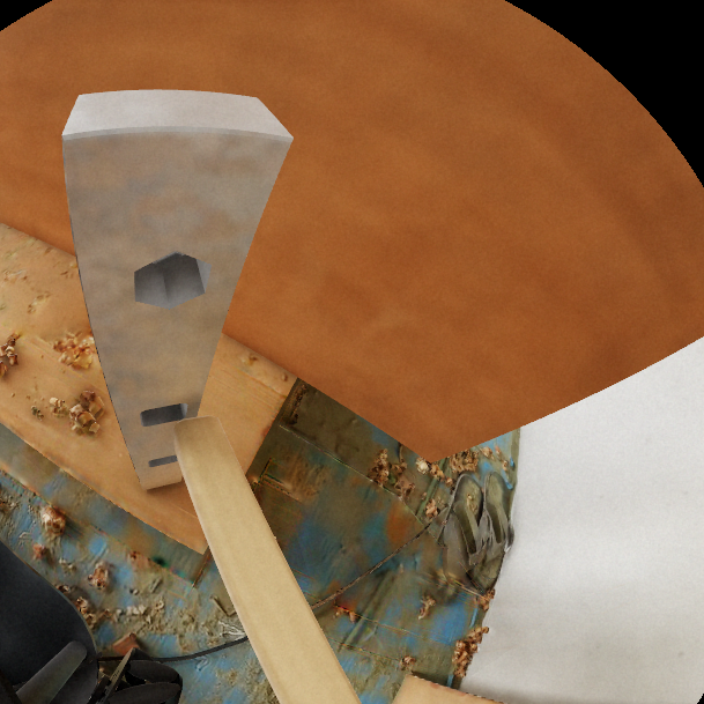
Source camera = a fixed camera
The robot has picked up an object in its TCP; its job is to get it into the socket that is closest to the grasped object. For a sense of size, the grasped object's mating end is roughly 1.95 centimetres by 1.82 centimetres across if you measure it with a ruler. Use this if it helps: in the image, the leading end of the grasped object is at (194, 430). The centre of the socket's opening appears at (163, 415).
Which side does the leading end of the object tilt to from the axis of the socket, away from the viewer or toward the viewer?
Away

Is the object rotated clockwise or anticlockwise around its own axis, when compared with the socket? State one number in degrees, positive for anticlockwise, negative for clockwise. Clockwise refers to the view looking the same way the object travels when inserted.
-3

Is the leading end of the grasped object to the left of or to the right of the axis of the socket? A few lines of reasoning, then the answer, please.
Leading end at (194, 430), socket at (163, 415)
Gap along the axis ≈ 9.2 mm
Pushed straight in, it lands at (189, 410)
Its miss has a component of 26.5 px to the right
Scale that way ≈ 2.34 px/mm
Offset = 26.5 / 2.34 = 11.3 mm
Answer: Right

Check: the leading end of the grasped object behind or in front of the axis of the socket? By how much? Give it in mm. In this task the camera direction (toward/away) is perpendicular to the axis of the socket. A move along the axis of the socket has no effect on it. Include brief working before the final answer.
Leading end at (194, 430), socket at (163, 415)
Gap along the axis ≈ 9.2 mm
Pushed straight in, it lands at (189, 410)
Its miss has a component of 1.5 px away from the viewer
Scale that way ≈ 0.84 px/mm
Offset = 1.5 / 0.84 = 1.8 mm
Answer: 1.8 mm behind

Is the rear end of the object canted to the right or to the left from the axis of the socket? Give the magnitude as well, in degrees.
4° right

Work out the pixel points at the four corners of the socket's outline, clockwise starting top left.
(139, 411), (188, 401), (185, 418), (141, 427)

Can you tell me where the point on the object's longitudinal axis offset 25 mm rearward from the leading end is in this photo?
(212, 475)

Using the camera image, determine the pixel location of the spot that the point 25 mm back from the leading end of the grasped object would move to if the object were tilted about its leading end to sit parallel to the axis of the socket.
(210, 487)

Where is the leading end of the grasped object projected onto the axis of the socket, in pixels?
(168, 435)

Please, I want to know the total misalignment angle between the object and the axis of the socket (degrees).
27
